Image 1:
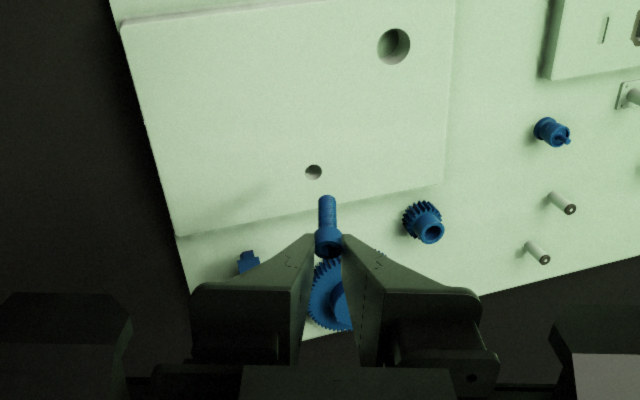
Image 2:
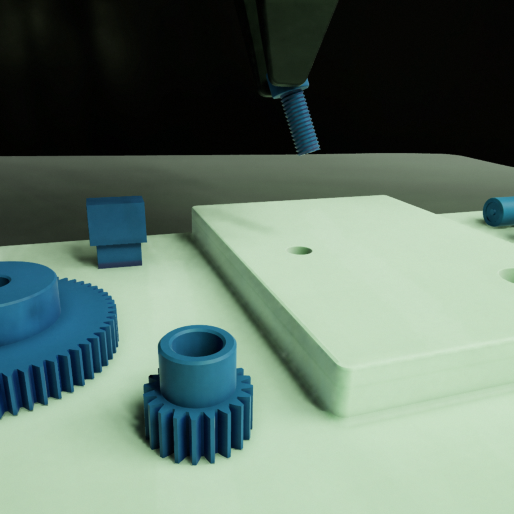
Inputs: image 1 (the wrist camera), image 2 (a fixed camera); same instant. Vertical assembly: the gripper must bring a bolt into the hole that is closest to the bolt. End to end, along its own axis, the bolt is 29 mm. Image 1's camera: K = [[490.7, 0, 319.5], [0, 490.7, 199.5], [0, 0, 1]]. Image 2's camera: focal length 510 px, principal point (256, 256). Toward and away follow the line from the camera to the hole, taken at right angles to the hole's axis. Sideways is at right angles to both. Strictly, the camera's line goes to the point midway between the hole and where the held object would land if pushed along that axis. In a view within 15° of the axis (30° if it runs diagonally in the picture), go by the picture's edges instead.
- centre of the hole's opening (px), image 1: (313, 172)
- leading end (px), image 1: (327, 200)
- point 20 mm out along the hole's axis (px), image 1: (323, 191)
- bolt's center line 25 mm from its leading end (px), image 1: (328, 243)
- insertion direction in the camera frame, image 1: [-0.26, -0.49, 0.83]
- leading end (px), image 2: (309, 152)
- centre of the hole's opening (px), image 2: (299, 250)
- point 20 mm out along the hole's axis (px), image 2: (301, 194)
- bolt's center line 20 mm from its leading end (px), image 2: (291, 93)
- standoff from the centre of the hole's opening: 34 mm
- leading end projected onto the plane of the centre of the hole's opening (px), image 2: (304, 247)
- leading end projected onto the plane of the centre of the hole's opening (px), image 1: (309, 168)
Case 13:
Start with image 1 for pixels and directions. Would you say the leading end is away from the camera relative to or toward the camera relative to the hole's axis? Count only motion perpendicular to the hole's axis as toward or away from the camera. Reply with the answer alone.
toward
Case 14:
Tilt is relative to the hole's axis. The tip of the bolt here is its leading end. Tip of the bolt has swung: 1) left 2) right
2
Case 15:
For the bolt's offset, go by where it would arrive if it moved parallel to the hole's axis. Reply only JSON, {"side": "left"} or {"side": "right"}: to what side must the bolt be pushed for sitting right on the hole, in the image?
{"side": "right"}
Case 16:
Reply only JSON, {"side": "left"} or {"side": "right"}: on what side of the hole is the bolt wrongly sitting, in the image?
{"side": "left"}
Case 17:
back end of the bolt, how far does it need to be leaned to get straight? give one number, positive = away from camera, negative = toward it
-9°
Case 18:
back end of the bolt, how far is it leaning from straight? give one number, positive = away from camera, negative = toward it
+9°
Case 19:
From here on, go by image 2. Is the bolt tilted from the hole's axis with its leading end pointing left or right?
right
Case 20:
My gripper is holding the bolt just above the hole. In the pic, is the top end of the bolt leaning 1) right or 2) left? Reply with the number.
2
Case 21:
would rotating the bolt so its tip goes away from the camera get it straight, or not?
yes
